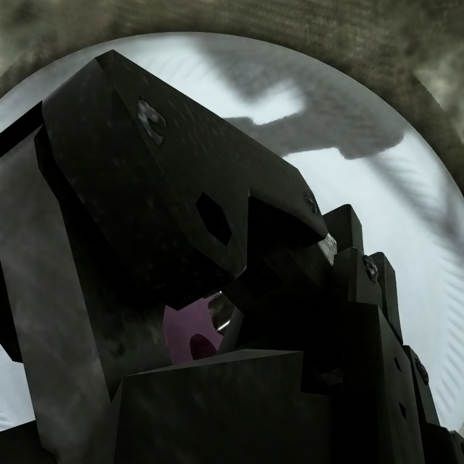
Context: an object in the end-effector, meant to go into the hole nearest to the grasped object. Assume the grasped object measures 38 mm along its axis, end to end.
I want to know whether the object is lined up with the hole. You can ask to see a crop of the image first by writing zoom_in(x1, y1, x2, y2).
zoom_in(140, 280, 290, 430)
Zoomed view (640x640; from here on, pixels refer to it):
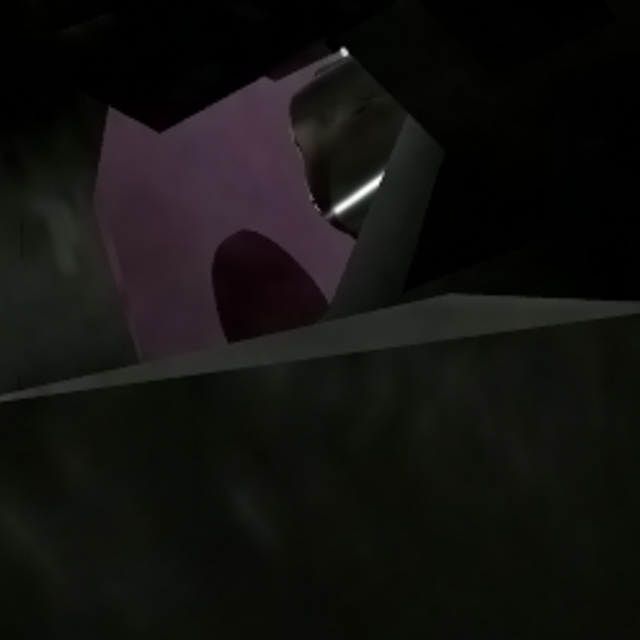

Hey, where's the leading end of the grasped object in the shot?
[352, 165]

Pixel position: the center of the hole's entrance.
[287, 334]

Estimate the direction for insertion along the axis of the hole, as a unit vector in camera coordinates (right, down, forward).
[-0.80, 0.53, 0.28]

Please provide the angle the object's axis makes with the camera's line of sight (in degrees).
61°

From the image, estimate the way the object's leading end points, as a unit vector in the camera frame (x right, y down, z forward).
[-0.80, 0.46, 0.40]

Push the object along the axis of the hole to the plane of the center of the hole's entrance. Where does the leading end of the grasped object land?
[234, 237]

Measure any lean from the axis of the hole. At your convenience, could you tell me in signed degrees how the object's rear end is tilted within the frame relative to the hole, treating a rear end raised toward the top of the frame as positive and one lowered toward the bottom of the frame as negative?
-5°

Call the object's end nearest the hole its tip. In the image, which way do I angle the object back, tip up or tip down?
Tip down

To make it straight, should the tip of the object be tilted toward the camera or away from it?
The tip should be tilted 6° toward the camera.

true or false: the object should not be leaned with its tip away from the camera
true
